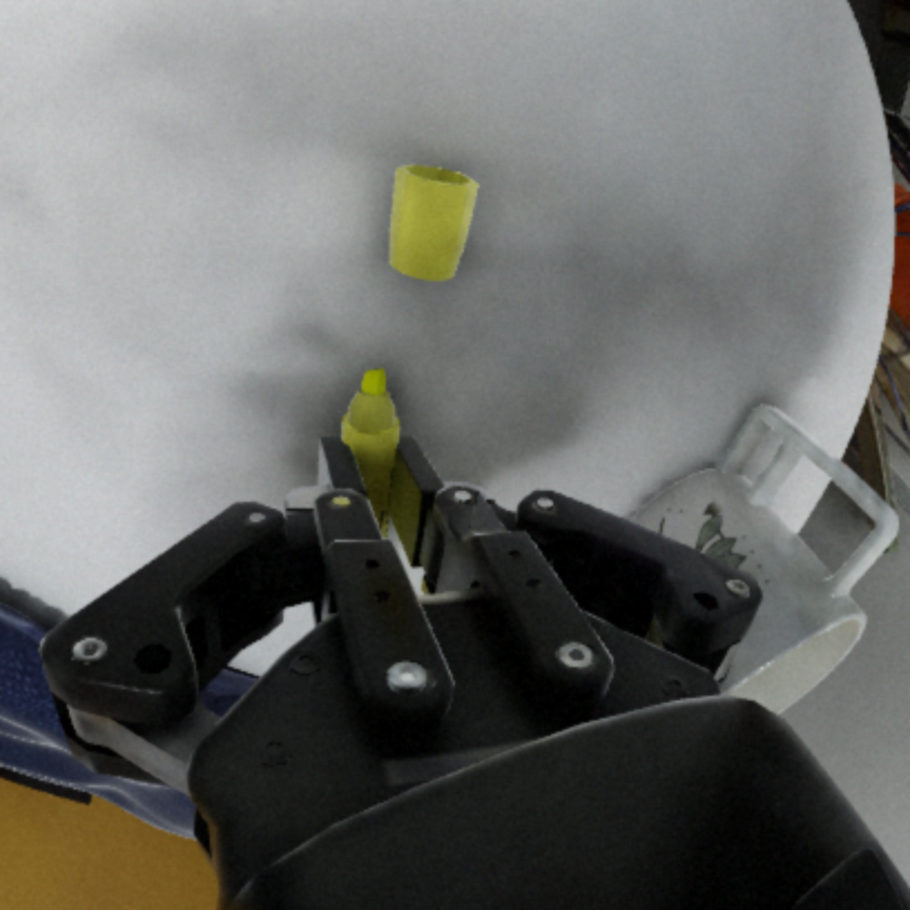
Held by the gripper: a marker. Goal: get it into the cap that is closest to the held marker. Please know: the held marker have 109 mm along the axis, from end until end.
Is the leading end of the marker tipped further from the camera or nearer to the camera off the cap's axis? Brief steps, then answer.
Leading end at (376, 366)
30 mm back along its center line: (369, 466)
If it were straight, that would be at (358, 454)
The difference has a component of 10.7 px nearer to the camera
At about 2.2 px/mm, that's 10.7 / 2.2 = 4.9 mm
Its tail end leans asin(4.9 / 30) = 9° that way, so its leading end points further from the camera
Final answer: further
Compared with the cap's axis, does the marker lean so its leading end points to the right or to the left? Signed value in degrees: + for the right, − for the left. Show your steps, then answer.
Leading end at (376, 366)
30 mm back along its center line: (369, 466)
If it were straight, that would be at (358, 454)
The difference has a component of 13.3 px to the right
At about 3.45 px/mm, that's 13.3 / 3.45 = 3.9 mm
Its tail end leans asin(3.9 / 30) = 7° that way, so its leading end points to the left
Final answer: -7
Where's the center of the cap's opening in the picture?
(421, 267)
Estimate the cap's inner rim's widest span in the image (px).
60
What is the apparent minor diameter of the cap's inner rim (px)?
21
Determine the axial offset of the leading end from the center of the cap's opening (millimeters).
29.1
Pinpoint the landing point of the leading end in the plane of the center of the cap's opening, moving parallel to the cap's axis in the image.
(395, 264)
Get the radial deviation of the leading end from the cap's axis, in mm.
6.6
